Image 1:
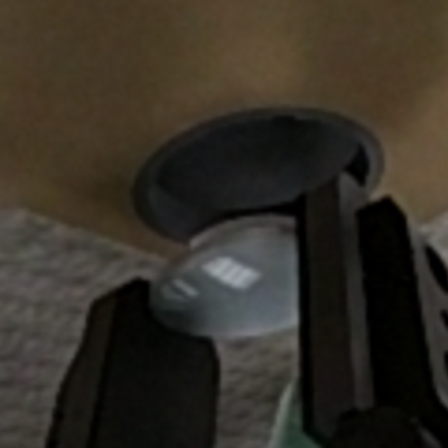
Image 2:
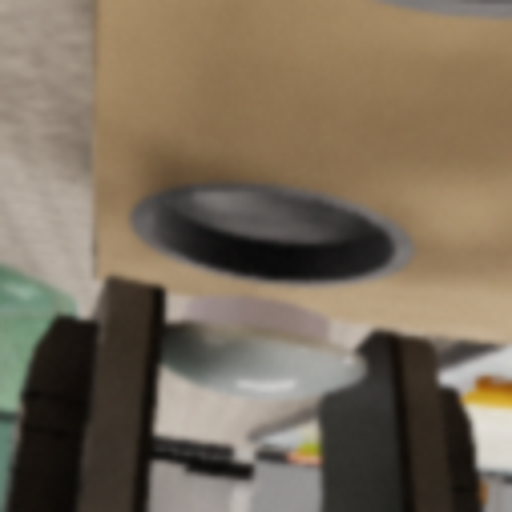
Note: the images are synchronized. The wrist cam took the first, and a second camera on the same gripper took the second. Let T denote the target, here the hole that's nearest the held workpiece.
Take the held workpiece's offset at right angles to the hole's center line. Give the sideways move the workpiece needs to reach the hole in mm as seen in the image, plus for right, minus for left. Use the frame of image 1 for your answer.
+3 mm
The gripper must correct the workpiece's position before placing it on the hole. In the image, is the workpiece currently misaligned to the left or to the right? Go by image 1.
To the left
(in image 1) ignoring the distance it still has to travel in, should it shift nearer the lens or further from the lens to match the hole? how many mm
further from the lens, 2 mm
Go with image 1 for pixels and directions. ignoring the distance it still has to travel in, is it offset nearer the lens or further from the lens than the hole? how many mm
nearer the lens, 2 mm
